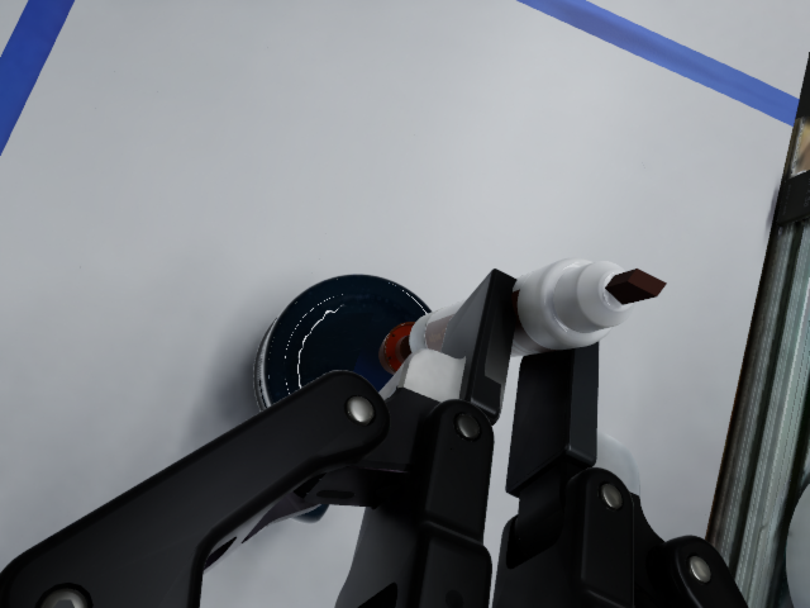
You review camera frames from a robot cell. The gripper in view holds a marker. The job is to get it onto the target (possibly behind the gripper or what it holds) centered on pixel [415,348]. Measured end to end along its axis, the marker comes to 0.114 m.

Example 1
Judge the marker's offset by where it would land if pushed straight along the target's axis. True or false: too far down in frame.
False
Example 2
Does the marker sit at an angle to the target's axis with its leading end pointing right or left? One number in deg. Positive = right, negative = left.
-3
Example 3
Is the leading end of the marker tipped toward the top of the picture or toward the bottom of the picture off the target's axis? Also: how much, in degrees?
0 degrees
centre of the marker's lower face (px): (436, 341)
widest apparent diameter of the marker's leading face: 57 px
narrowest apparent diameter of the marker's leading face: 53 px
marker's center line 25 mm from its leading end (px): (463, 333)
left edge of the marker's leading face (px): (408, 340)
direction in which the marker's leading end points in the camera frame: [-0.26, 0.13, 0.96]
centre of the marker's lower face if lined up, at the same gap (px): (422, 346)
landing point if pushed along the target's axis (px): (428, 343)
